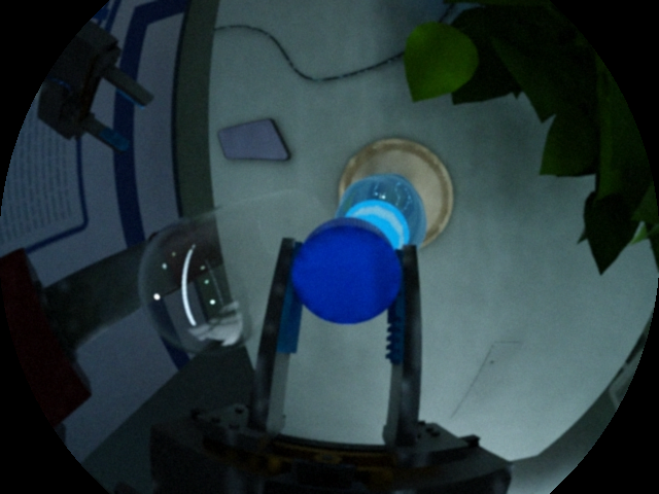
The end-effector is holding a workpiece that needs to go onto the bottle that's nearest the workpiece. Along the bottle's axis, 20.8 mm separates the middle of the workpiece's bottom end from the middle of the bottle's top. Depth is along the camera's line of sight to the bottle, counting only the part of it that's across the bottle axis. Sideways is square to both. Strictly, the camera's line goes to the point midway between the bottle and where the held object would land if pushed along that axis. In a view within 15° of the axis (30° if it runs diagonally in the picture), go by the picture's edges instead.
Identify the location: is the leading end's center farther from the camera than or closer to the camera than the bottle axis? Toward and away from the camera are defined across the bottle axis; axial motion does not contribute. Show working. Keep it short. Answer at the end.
Leading end at (347, 261), bottle at (368, 245)
Gap along the axis ≈ 20.8 mm
Pushed straight on, it lands at (357, 246)
Its miss has a component of 6.9 px farther from the camera
Scale that way ≈ 1.78 px/mm
Offset = 6.9 / 1.78 = 3.9 mm
Answer: farther

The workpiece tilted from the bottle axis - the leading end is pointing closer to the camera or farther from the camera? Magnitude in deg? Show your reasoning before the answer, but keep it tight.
Leading end at (347, 261)
20 mm back along its center line: (346, 281)
If it were straight, that would be at (334, 281)
The difference has a component of 5.5 px closer to the camera
At about 2.31 px/mm, that's 5.5 / 2.31 = 2.4 mm
Its tail end leans asin(2.4 / 20) = 7° that way, so its leading end points farther from the camera
Answer: 7° farther

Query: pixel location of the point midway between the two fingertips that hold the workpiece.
(348, 254)

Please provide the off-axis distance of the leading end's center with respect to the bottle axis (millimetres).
6.2
